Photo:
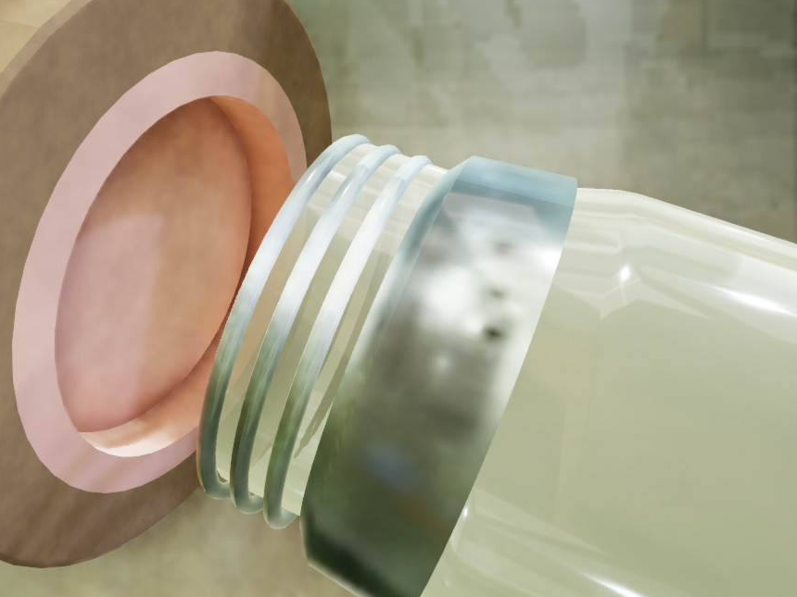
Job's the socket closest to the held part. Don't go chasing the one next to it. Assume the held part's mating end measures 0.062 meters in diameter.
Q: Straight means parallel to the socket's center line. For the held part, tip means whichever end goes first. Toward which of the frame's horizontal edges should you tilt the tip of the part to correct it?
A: Toward the bottom edge
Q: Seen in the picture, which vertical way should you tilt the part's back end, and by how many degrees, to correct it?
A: Up, 2°
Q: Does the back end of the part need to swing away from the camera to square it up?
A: No
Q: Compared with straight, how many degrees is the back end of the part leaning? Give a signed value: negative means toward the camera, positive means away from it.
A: +8°
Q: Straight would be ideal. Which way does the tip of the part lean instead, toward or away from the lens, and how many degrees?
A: Toward the lens, 8°
